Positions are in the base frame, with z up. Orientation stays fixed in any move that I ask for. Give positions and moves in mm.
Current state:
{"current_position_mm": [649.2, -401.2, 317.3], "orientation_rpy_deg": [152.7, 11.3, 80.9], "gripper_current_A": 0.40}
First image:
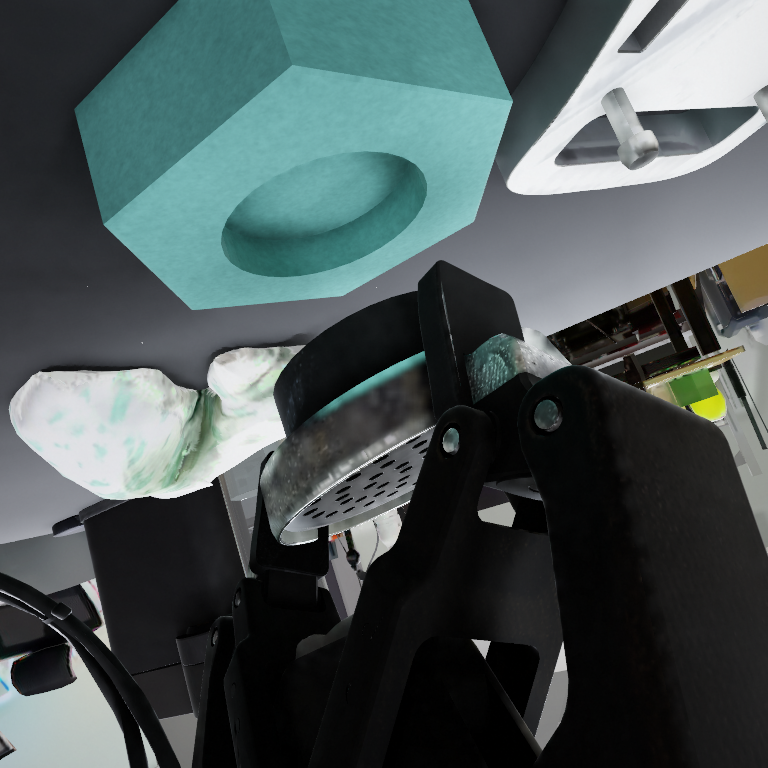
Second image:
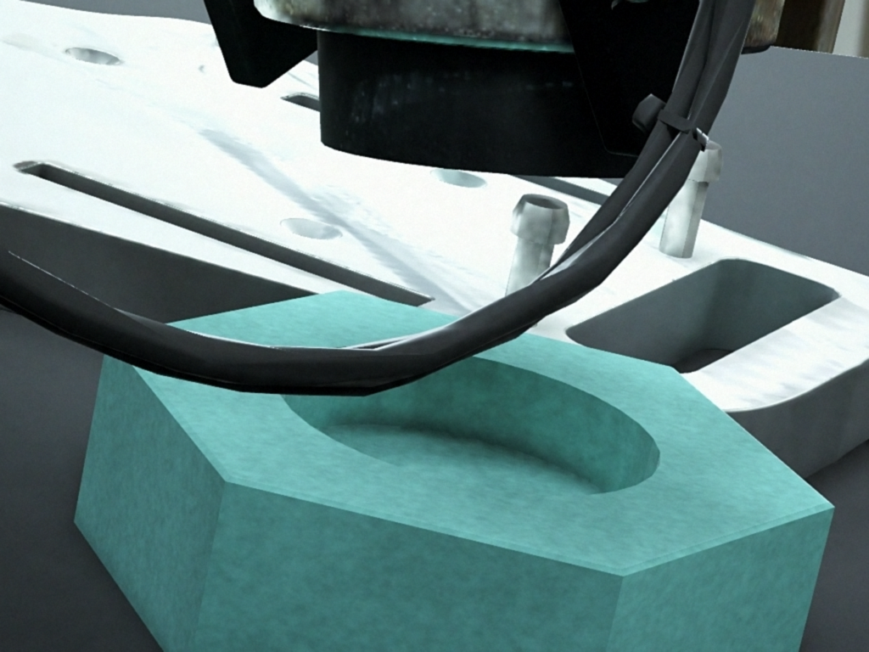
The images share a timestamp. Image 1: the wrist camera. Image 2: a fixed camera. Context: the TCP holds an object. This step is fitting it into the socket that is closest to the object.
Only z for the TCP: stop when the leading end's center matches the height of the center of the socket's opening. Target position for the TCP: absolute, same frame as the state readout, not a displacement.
[649.2, -401.2, 270.9]
